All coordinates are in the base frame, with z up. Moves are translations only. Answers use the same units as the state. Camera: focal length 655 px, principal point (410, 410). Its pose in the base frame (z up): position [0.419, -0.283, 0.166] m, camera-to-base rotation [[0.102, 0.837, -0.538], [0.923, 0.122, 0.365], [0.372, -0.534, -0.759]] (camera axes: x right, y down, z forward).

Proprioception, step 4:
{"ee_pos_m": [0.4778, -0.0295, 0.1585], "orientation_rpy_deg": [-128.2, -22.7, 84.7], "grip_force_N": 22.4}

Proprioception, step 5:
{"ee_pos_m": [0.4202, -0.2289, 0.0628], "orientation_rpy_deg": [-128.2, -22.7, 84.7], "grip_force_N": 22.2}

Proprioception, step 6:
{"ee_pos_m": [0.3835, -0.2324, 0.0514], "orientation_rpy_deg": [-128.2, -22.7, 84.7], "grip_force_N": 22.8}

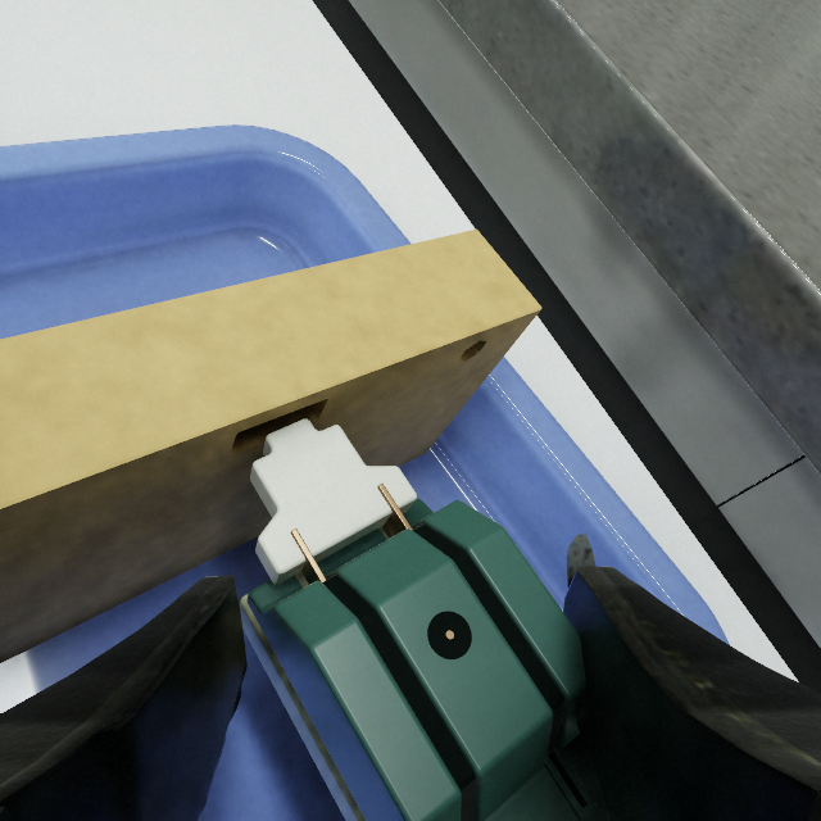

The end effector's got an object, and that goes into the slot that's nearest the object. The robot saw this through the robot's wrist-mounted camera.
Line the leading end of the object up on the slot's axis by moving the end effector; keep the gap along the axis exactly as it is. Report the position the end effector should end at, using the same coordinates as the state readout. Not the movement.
[0.3842, -0.2336, 0.0544]
